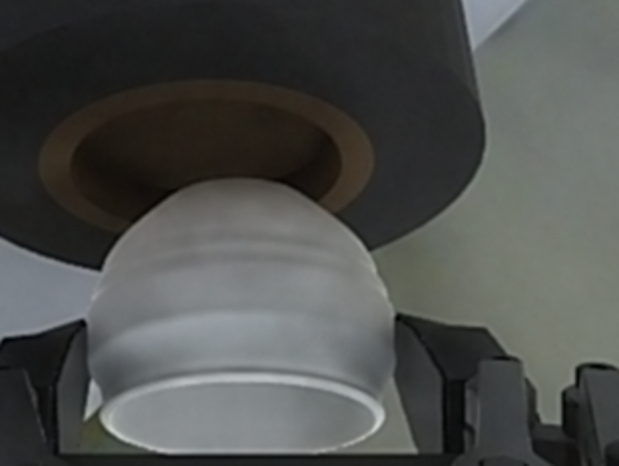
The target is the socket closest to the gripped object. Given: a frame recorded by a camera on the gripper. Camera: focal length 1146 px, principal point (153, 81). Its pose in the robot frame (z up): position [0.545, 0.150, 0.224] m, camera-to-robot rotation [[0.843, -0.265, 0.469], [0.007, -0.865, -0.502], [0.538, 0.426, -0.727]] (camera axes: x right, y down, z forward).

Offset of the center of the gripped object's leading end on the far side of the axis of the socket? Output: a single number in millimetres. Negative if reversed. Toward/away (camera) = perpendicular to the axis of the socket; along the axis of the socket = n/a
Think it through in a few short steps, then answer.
Leading end at (236, 210), socket at (205, 171)
Gap along the axis ≈ 4.0 mm
Pushed straight in, it lands at (235, 194)
Its miss has a component of 23.1 px away from the camera
Scale that way ≈ 2.29 px/mm
Offset = 23.1 / 2.29 = 10.1 mm
Answer: 10.1
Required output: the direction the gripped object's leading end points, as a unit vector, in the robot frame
[0.49, 0.45, -0.74]
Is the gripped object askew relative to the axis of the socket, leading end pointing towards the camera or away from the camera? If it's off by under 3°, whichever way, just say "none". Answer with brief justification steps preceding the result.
Leading end at (236, 210)
30 mm back along its center line: (239, 348)
If it were straight, that would be at (241, 347)
The difference has a component of 0.7 px away from the camera
At about 1.83 px/mm, that's 0.7 / 1.83 = 0.4 mm
Its tail end leans asin(0.4 / 30) = 1° that way, so its leading end points towards the camera
Answer: none
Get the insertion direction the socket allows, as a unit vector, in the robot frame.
[0.48, 0.44, -0.76]
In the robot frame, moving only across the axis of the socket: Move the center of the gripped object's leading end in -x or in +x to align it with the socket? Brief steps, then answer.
Move right ≈ -6.1 mm, along [0.82, 0.06, 0.56]
Move away from the camera ≈ -10.1 mm, along [0.30, -0.89, -0.33]
x: -6.1 × 0.82 + -10.1 × 0.3 = -8.0 mm
Answer: -x
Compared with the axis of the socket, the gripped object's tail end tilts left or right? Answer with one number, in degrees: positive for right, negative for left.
-1
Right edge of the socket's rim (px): (342, 167)
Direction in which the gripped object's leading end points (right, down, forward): [0.02, -0.84, 0.54]
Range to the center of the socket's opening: 23.7 cm
